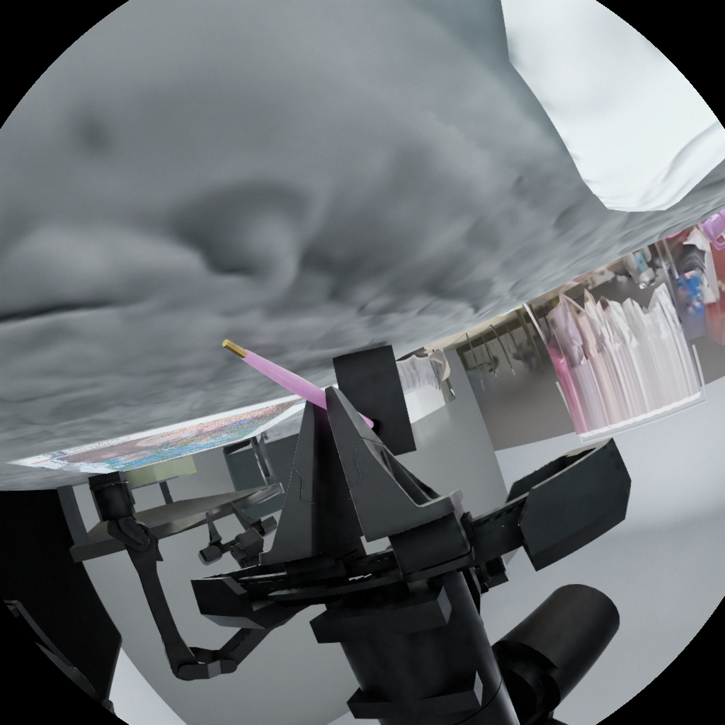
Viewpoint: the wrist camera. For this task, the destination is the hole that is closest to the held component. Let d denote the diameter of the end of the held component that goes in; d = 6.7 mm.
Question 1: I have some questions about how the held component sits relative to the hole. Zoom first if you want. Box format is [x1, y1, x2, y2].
[310, 370, 410, 470]
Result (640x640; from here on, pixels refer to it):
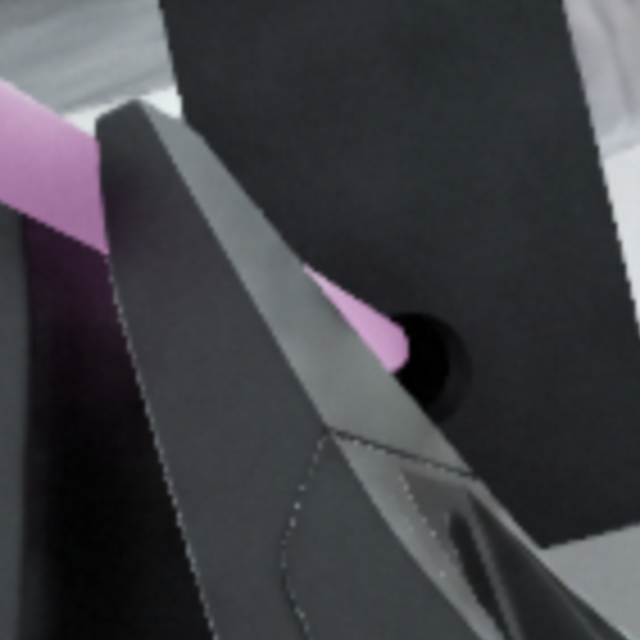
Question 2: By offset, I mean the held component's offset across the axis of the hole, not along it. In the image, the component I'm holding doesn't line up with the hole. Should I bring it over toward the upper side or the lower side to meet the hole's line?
lower
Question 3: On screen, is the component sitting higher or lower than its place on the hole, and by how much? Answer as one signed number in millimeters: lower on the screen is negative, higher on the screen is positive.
+2.3 mm
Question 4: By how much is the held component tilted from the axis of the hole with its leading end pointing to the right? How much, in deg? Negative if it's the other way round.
+24
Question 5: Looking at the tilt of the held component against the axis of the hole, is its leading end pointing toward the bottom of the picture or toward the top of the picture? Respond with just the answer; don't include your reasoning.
down
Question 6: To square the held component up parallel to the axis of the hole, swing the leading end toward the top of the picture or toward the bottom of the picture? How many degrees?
up, 12°
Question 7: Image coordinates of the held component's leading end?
[385, 349]
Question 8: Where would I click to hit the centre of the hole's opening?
[412, 371]
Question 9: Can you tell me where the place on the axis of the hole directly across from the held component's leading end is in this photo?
[413, 372]
